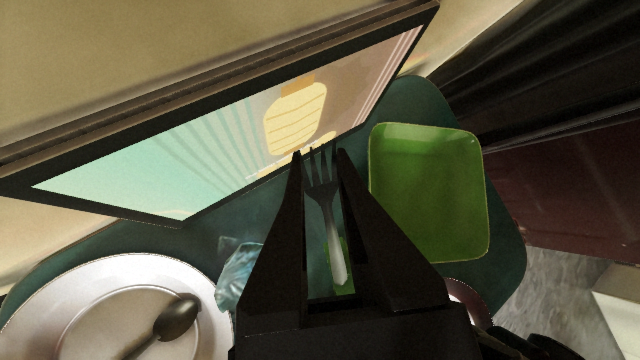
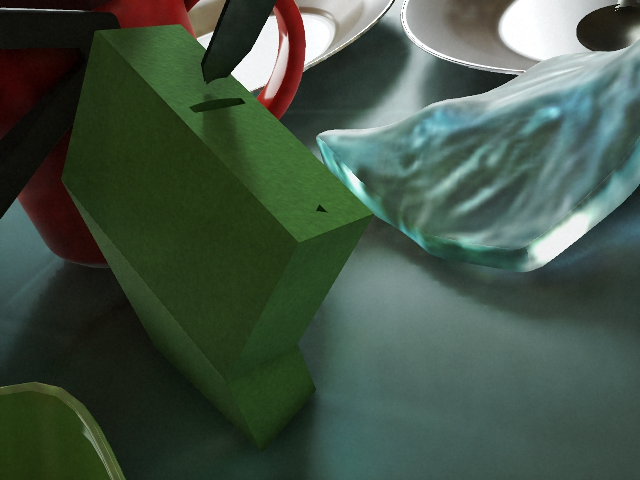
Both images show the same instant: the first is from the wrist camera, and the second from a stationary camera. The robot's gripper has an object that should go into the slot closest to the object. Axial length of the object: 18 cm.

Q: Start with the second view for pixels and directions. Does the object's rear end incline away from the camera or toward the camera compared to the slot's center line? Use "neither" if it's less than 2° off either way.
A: toward

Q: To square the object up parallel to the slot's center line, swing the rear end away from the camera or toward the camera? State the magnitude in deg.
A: away, 18.6°

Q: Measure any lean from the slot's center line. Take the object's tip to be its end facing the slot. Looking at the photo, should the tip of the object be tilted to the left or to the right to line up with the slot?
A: To the right.

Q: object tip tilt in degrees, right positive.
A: -4.4

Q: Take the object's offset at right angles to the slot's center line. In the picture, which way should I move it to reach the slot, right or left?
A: right

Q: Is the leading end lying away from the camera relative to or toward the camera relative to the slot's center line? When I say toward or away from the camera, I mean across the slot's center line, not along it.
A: away

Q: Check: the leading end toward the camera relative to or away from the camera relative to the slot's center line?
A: away
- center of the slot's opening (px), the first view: (343, 277)
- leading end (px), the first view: (341, 284)
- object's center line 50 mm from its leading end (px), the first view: (337, 261)
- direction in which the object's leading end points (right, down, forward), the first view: [0.15, 0.74, 0.65]
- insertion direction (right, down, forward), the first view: [0.27, 0.49, 0.83]
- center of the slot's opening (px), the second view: (217, 104)
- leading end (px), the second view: (214, 78)
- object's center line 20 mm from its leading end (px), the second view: (242, 23)
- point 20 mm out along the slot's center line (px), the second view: (244, 29)
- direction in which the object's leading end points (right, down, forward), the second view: [-0.41, 0.43, 0.81]
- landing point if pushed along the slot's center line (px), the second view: (212, 84)
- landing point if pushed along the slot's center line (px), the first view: (341, 284)

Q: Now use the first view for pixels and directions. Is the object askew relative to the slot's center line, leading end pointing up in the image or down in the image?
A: down

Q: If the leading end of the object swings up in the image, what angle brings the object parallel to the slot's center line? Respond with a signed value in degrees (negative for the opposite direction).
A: 17.9
